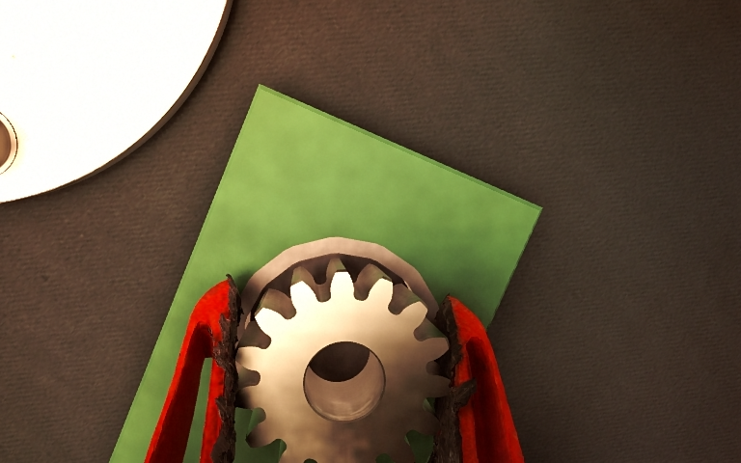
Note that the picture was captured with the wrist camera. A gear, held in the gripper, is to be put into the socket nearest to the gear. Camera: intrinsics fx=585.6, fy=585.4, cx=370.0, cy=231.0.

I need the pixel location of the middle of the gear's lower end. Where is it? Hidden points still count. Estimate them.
(337, 349)
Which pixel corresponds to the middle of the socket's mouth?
(337, 344)
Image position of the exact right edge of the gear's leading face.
(427, 333)
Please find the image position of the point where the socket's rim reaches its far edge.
(350, 430)
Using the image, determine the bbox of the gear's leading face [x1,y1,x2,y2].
[244, 257, 427, 438]
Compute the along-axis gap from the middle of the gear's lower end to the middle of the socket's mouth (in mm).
3 mm
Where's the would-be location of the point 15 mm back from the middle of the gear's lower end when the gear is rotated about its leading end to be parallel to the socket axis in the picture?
(341, 374)
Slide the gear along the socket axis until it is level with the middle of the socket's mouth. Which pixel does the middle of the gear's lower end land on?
(337, 345)
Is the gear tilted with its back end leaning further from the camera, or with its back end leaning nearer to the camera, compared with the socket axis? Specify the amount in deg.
nearer, 5.8°
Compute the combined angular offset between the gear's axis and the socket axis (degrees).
5.8°
